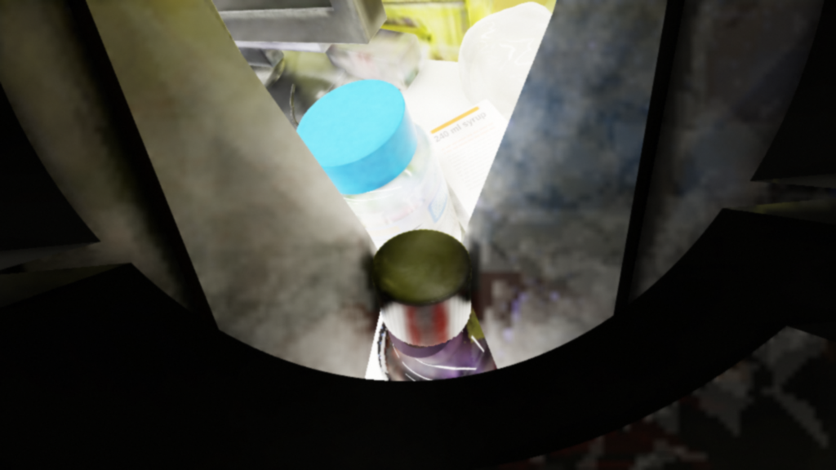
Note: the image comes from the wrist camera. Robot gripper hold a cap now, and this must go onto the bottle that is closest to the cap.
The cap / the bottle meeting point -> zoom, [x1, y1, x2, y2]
[370, 250, 530, 410]
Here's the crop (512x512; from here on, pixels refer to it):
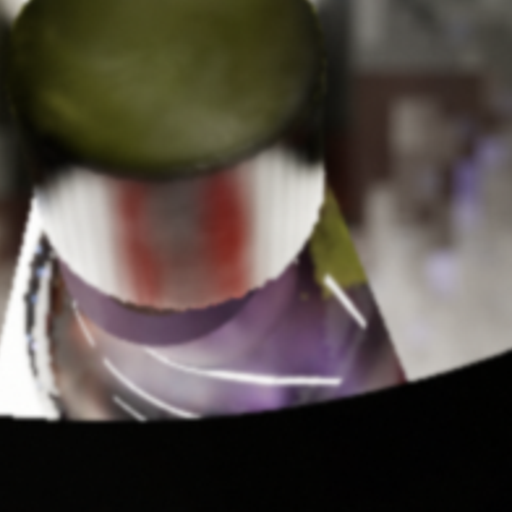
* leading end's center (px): [179, 178]
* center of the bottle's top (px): [163, 230]
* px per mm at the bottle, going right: 9.8
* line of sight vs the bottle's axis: 21.1°
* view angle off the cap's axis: 33.8°
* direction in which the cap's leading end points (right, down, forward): [0.08, 0.71, 0.70]
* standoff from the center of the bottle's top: 6.7 mm
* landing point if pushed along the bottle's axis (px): [195, 198]
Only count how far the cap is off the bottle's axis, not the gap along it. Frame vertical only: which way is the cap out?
Toward the top
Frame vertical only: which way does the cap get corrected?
Toward the bottom
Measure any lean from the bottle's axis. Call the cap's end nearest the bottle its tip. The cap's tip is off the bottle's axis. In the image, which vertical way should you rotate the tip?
Up
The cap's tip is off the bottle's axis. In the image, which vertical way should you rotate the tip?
Up
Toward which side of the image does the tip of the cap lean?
Left
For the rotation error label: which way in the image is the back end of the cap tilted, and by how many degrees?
Right, 10.6°
